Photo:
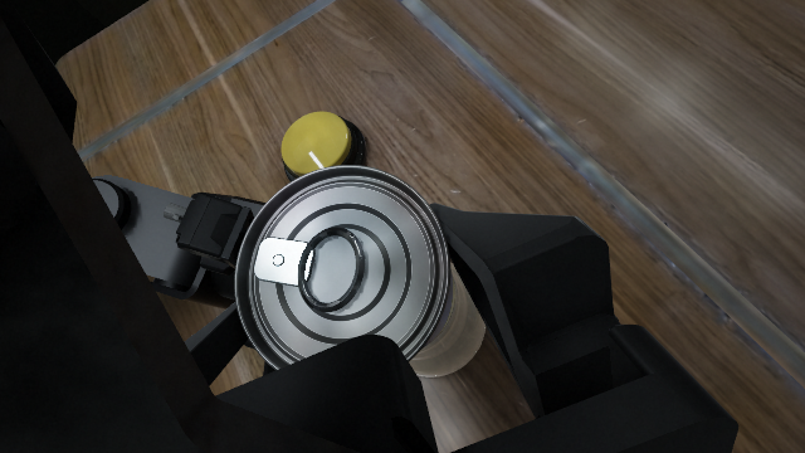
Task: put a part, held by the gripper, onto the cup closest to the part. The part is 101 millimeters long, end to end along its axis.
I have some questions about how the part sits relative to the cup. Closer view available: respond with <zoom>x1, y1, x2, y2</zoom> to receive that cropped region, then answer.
<zoom>280, 150, 540, 410</zoom>
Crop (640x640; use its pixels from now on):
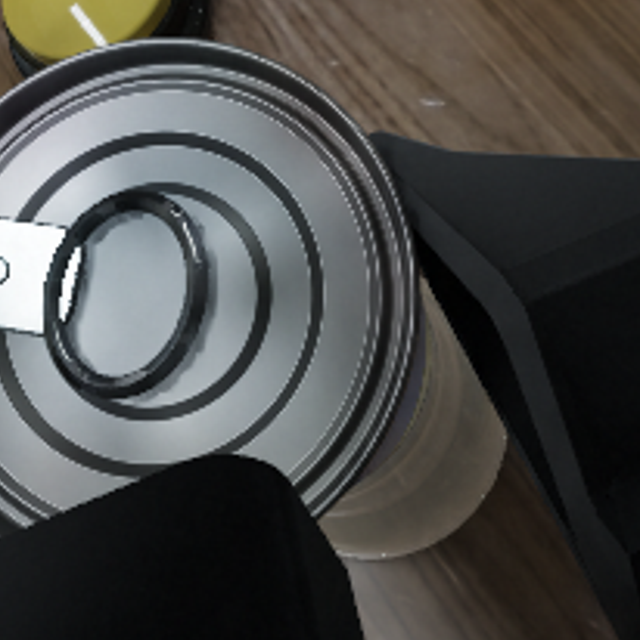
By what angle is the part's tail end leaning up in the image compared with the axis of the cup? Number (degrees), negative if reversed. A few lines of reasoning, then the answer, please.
Leading end at [289, 350]
50 mm back along its center line: [239, 330]
If it were straight, that would be at [226, 302]
The difference has a component of 29.0 px down in the image
At about 5.66 px/mm, that's 29.0 / 5.66 = 5.1 mm
Its tail end leans asin(5.1 / 50) = 6° that way, so its leading end points up in the image
=> -6
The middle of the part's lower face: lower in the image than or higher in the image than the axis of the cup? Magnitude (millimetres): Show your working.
Leading end at [289, 350], cup at [304, 362]
Gap along the axis ≈ 6.9 mm
Pushed straight on, it lands at [295, 355]
Its miss has a component of 7.3 px up in the image
Scale that way ≈ 4.3 px/mm
Offset = 7.3 / 4.3 = 1.7 mm
=> Higher, 1.7 mm
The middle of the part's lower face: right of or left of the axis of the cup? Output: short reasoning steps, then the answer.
Leading end at [289, 350], cup at [304, 362]
Gap along the axis ≈ 6.9 mm
Pushed straight on, it lands at [295, 355]
Its miss has a component of 9.2 px left
Scale that way ≈ 4.21 px/mm
Offset = 9.2 / 4.21 = 2.2 mm
=> Left
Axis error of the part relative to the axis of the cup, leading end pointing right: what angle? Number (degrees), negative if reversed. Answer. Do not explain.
-3
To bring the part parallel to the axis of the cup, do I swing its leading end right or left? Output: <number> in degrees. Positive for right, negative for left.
3
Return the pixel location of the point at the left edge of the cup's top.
[182, 366]
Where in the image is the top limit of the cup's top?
[304, 240]
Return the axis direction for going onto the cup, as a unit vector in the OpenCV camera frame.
[0.21, 0.34, 0.92]
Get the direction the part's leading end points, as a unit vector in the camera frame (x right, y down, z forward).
[0.16, 0.24, 0.96]
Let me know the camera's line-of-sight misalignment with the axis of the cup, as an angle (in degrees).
15°
